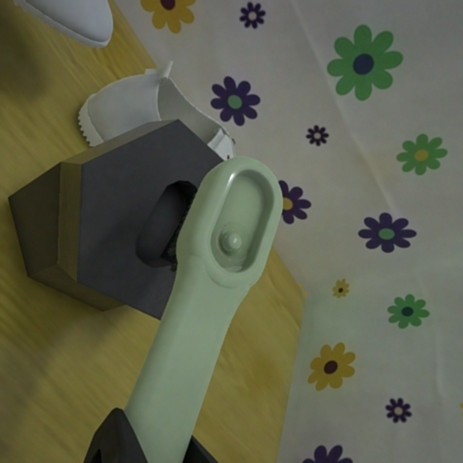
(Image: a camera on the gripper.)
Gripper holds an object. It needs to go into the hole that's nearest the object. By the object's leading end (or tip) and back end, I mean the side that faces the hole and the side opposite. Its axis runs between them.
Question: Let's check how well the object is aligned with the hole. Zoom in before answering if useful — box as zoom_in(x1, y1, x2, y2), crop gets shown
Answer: zoom_in(60, 70, 290, 300)
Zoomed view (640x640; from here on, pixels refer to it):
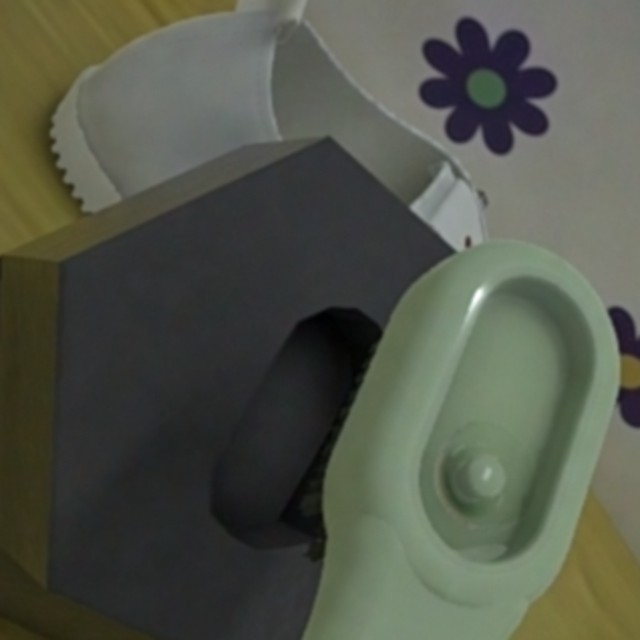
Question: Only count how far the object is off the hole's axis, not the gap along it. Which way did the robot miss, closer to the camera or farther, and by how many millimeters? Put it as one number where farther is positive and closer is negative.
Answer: -2.9 mm
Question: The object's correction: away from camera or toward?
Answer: Away from the camera.
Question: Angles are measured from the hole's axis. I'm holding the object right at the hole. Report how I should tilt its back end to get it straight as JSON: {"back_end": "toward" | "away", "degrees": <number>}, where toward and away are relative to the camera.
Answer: {"back_end": "away", "degrees": 11}
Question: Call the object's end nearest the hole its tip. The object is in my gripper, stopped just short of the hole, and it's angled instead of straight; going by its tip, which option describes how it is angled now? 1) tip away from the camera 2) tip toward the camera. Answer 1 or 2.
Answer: 1
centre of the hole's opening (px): (309, 429)
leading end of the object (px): (394, 460)
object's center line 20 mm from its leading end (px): (447, 439)
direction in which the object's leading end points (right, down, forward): [-0.53, 0.19, 0.83]
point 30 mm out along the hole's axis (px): (381, 453)
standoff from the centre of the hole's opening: 39.7 mm
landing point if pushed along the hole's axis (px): (297, 428)
